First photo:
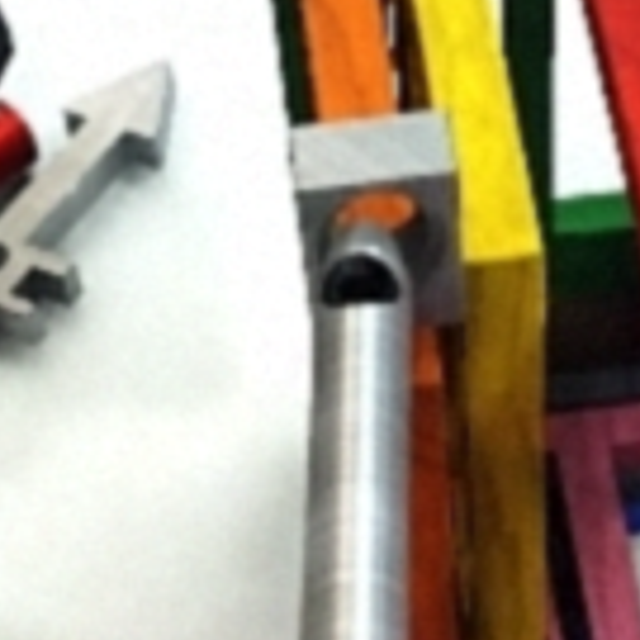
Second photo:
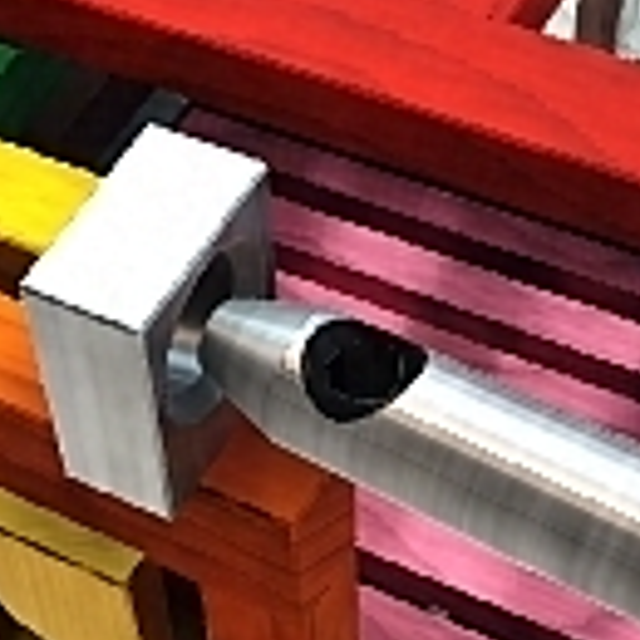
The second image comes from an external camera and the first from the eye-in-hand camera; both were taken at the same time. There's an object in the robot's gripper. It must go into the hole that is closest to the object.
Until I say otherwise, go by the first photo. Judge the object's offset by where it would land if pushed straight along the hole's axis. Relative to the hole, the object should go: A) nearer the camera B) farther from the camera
B

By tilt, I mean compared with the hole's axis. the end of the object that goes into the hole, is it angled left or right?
right

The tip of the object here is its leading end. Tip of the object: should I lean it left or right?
Left.

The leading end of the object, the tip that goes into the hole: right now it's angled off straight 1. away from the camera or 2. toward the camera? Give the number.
1

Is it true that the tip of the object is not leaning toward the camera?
Yes

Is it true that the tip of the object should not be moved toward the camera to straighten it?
No

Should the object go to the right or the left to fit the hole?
It should go to the right.
